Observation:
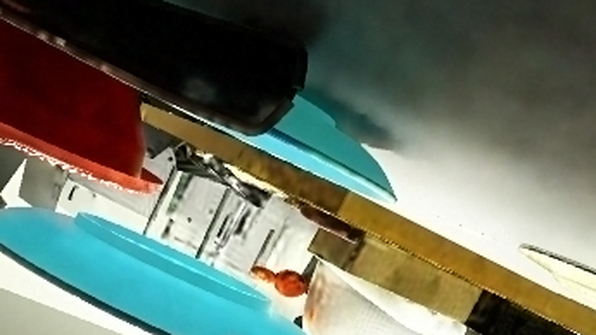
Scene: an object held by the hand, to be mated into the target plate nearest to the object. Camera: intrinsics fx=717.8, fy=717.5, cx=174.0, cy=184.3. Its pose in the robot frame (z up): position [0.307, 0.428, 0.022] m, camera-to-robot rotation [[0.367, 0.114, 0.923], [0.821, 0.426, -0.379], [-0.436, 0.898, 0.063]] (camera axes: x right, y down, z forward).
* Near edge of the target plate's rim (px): x=225, y=112
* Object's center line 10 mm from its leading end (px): x=159, y=290
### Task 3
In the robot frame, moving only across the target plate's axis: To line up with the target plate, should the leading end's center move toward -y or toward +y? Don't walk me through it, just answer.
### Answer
-y
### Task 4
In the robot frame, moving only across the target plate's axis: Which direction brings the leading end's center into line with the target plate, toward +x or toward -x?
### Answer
+x
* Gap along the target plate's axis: 36.1 mm
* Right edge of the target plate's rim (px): x=382, y=199
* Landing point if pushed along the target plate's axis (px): x=238, y=127
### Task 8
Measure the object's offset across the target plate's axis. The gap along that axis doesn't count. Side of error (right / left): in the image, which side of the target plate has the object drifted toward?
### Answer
Right
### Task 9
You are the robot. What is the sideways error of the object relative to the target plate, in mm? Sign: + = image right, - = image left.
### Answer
+4.2 mm
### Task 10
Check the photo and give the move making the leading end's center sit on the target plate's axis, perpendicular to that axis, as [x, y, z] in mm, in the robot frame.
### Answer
[9.7, -8.1, 0.0]
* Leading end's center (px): x=176, y=255
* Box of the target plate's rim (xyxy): [62, 42, 384, 199]
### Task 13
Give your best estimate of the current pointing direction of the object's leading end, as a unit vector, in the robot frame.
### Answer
[0.08, -0.05, -1.00]
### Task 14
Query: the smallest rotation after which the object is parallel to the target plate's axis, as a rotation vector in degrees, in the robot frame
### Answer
[3, 5, 0]
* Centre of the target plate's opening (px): x=223, y=122
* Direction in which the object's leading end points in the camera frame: [0.42, -0.91, 0.03]
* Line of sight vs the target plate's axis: 87.5°
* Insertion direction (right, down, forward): [0.44, -0.90, -0.06]
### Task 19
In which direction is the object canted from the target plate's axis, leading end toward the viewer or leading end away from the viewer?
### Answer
Away
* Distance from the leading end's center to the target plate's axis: 12.6 mm
